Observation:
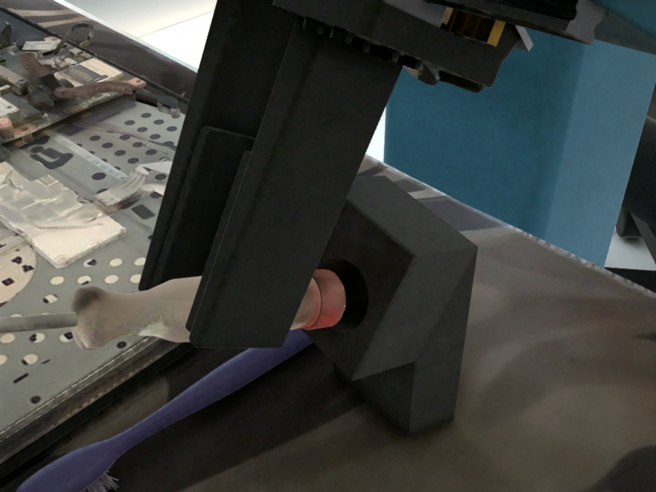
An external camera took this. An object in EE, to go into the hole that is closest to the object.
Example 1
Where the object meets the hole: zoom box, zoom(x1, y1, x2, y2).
zoom(110, 150, 380, 420)
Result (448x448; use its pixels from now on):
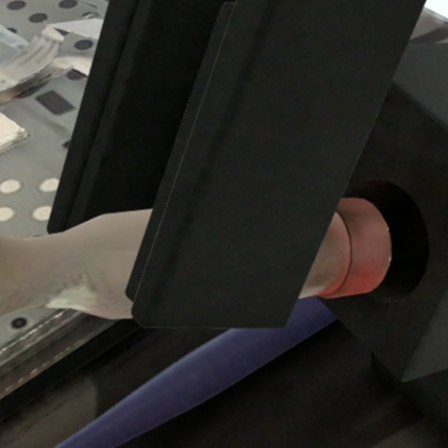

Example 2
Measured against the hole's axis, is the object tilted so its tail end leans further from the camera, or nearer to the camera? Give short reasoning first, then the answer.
Leading end at [365, 245]
50 mm back along its center line: [78, 269]
If it were straight, that would be at [102, 295]
The difference has a component of 21.8 px further from the camera
At about 4.52 px/mm, that's 21.8 / 4.52 = 4.8 mm
Its tail end leans asin(4.8 / 50) = 6° that way, so its leading end points nearer to the camera
Answer: Further

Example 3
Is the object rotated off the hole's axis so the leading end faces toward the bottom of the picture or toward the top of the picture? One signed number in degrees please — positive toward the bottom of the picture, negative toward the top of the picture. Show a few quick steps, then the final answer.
Leading end at [365, 245]
50 mm back along its center line: [78, 269]
If it were straight, that would be at [102, 295]
The difference has a component of 30.3 px toward the top of the picture
At about 7.73 px/mm, that's 30.3 / 7.73 = 3.9 mm
Its tail end leans asin(3.9 / 50) = 4° that way, so its leading end points toward the bottom of the picture
Answer: 4

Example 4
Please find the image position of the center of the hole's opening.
[380, 240]

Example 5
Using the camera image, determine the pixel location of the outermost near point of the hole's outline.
[427, 232]

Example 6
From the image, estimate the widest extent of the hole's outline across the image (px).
124 px

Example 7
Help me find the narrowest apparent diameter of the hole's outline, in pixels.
91 px

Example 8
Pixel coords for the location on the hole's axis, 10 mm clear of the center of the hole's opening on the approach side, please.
[337, 249]

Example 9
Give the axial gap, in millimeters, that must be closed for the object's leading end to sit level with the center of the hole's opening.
3.8 mm

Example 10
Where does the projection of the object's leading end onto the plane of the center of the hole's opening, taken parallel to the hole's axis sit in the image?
[382, 241]

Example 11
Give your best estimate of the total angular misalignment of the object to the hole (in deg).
7°
